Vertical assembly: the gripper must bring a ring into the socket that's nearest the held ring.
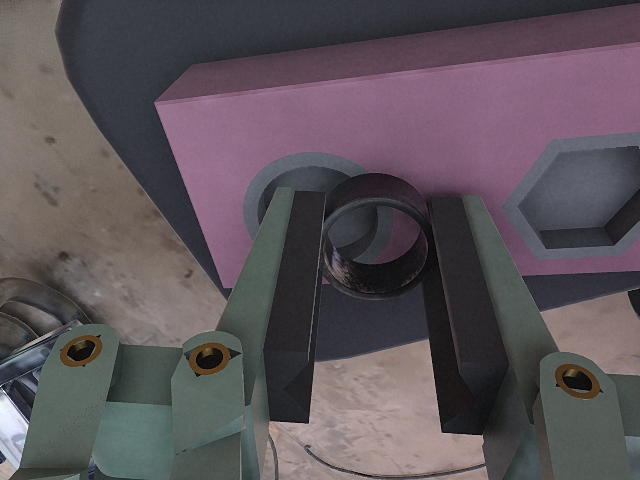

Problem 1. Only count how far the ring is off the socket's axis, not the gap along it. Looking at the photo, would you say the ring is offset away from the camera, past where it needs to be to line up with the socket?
No
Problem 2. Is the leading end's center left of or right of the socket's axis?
right
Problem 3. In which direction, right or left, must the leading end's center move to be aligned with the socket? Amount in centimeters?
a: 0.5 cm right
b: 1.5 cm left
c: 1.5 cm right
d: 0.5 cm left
b
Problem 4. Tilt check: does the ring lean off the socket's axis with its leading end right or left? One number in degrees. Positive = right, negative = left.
-3
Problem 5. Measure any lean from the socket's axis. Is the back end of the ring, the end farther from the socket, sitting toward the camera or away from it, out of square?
Toward the camera
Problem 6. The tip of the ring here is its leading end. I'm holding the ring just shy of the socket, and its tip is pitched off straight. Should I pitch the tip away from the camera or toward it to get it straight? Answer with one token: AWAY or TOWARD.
TOWARD
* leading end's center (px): x=373, y=224
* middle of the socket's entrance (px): x=317, y=220
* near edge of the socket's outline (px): x=322, y=166
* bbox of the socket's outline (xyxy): [257, 166, 377, 266]
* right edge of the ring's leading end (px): x=428, y=230
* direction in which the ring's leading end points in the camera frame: [0.06, -0.50, 0.87]
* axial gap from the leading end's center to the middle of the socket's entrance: 0.3 cm
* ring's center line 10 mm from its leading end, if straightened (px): x=371, y=247
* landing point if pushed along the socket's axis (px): x=373, y=217
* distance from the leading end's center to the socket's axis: 1.6 cm
